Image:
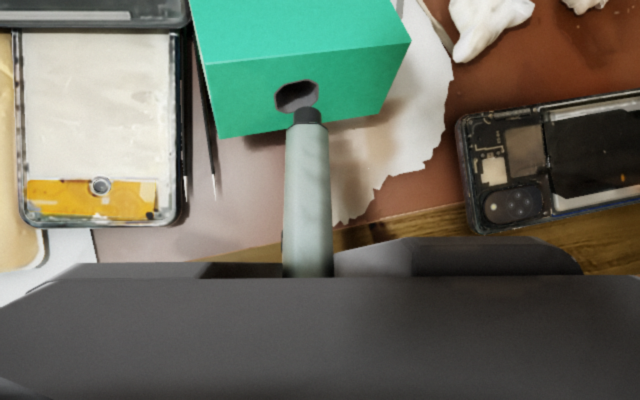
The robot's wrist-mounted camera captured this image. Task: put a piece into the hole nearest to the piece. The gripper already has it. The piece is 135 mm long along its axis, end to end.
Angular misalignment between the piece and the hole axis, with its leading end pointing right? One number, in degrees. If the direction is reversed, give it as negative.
14

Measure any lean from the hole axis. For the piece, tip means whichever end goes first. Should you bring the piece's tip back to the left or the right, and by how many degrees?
The left, 14°

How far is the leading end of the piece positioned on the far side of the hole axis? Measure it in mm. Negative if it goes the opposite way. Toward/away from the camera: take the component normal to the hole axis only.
-2

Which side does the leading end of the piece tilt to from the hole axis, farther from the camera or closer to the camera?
farther

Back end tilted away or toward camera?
toward
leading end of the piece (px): (307, 114)
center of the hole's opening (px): (296, 97)
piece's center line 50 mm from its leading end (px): (308, 224)
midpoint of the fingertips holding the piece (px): (308, 278)
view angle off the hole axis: 52 degrees
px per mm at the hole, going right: 2.3
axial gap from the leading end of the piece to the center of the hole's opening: 12 mm
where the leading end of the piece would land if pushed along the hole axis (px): (299, 92)
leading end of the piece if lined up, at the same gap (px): (304, 119)
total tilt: 17 degrees
